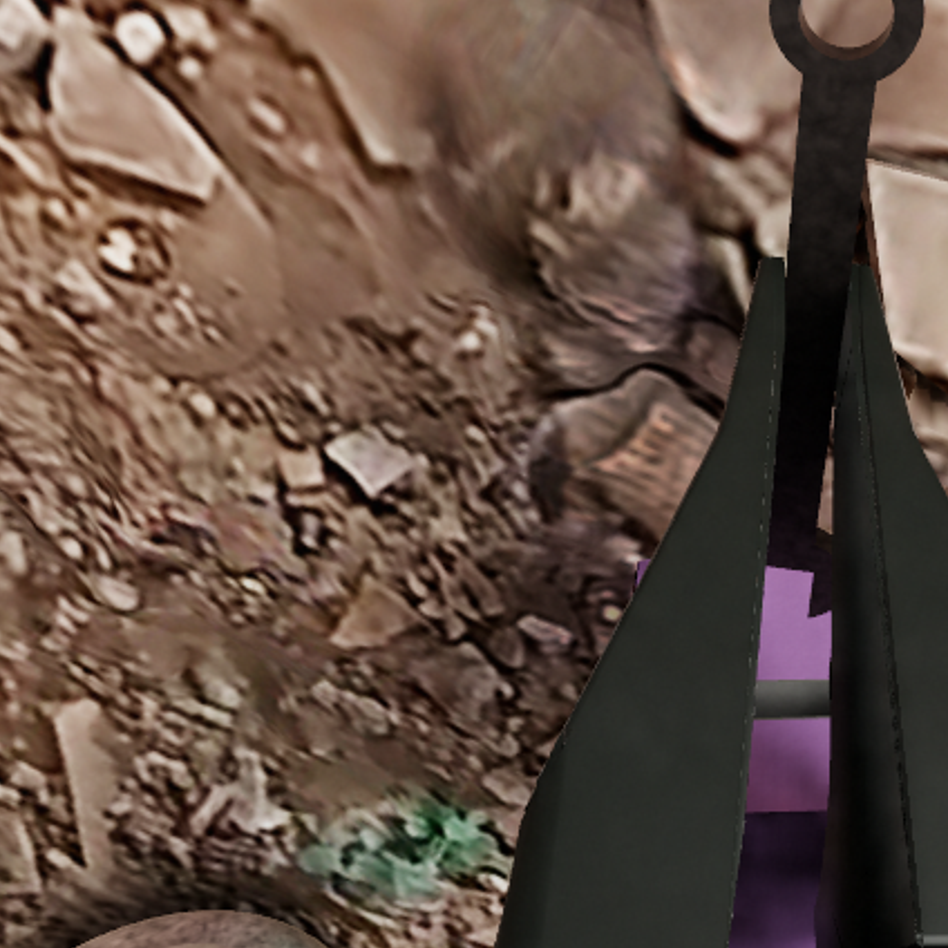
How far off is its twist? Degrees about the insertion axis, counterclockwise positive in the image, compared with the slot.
-8
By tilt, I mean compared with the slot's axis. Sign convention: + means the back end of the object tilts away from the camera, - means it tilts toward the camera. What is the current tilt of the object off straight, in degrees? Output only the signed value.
-13
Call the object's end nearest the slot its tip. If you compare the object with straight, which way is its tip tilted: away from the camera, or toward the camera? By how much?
Away from the camera, 13 degrees
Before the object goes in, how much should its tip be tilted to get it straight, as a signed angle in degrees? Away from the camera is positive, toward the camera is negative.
-13°
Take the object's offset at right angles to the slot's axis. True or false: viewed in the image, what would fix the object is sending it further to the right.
False
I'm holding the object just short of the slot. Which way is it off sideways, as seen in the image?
Right.
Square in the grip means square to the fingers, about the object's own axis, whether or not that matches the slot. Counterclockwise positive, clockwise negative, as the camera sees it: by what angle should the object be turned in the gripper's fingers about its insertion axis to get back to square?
7°
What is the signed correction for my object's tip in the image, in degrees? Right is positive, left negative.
3°
